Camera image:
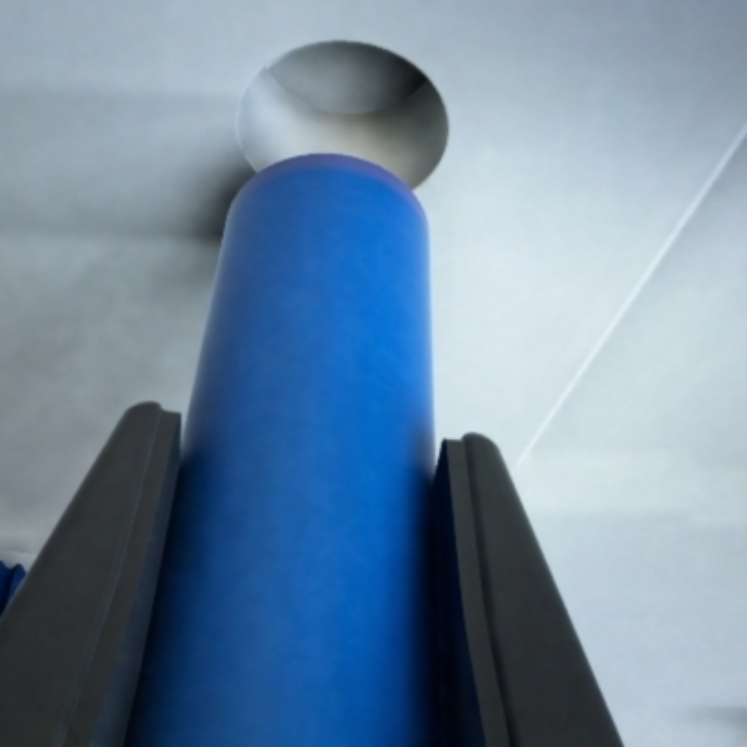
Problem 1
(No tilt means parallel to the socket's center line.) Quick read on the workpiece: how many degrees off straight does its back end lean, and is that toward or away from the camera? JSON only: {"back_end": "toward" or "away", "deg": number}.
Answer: {"back_end": "toward", "deg": 6}
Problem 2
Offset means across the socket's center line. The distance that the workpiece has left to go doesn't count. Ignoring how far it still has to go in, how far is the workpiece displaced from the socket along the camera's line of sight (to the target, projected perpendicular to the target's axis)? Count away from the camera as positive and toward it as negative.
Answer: +3.9 mm
